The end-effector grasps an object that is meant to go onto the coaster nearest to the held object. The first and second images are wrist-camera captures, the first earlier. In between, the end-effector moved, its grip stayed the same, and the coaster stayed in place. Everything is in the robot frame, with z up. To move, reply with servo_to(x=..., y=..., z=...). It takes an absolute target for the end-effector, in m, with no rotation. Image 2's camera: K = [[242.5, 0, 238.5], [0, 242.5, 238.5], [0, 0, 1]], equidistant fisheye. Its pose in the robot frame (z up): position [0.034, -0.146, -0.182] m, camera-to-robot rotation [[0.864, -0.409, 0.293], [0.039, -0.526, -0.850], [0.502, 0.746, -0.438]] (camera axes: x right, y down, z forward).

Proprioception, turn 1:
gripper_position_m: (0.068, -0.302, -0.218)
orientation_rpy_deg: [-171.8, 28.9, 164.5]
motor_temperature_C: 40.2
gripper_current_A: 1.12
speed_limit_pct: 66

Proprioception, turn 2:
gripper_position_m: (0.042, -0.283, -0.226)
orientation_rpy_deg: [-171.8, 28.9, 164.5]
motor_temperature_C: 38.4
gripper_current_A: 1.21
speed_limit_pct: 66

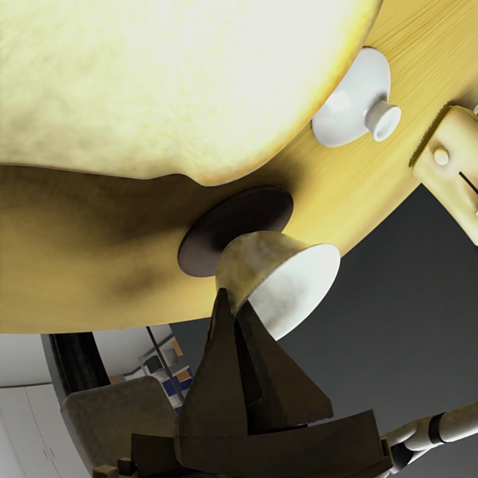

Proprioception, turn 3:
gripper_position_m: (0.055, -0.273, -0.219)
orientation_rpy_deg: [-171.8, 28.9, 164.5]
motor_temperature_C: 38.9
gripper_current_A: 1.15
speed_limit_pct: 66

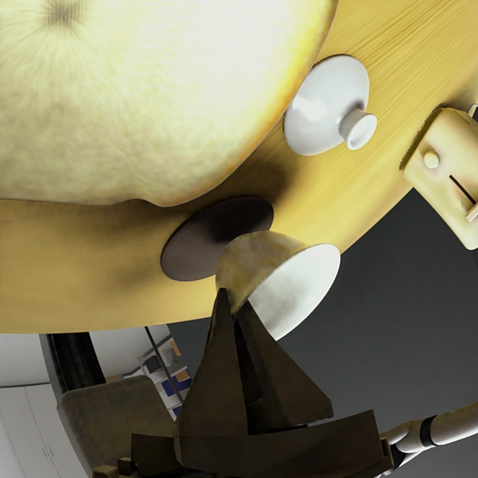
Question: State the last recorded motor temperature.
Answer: 38.9 C
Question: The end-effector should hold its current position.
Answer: servo_to(x=0.055, y=-0.273, z=-0.219)
